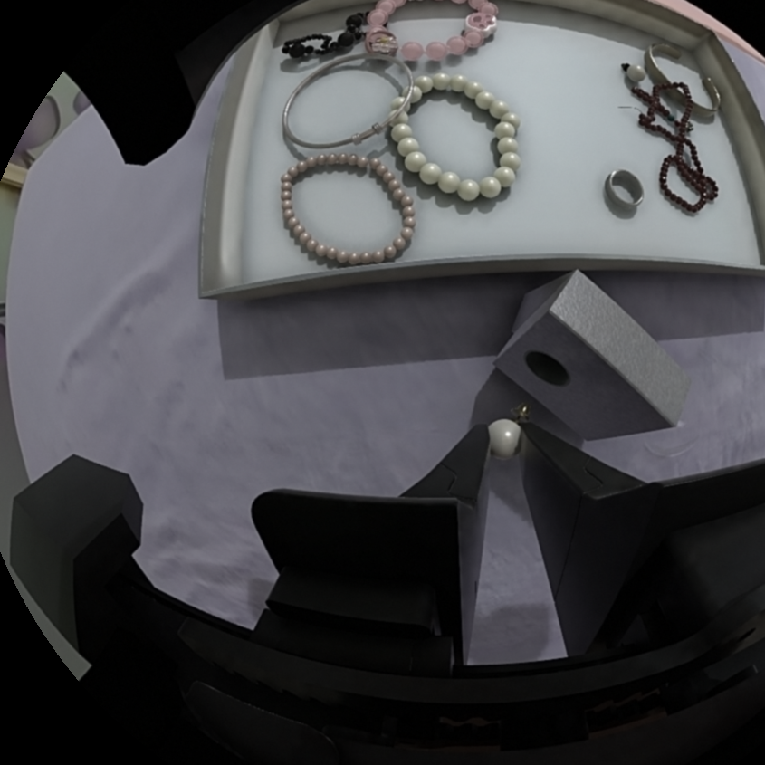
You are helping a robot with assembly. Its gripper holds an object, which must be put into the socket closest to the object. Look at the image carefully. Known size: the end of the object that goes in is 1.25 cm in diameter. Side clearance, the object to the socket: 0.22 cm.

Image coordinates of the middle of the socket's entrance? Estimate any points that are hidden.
x=546, y=369
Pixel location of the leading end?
x=527, y=404
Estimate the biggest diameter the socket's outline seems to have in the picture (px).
49 px
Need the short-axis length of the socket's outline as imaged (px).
23 px
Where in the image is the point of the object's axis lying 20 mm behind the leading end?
x=493, y=454
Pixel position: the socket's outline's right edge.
x=567, y=382
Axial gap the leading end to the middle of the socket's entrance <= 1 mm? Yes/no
No
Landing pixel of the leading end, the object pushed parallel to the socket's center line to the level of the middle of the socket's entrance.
x=548, y=372
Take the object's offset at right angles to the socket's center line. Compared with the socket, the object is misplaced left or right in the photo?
Right
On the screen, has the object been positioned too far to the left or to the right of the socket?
It has been positioned too far to the right.
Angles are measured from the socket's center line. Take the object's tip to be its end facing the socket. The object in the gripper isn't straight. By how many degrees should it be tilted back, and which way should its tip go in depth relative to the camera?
7°, tip away from the camera
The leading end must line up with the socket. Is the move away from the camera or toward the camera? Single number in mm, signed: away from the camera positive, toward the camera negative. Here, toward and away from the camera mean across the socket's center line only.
-1.3
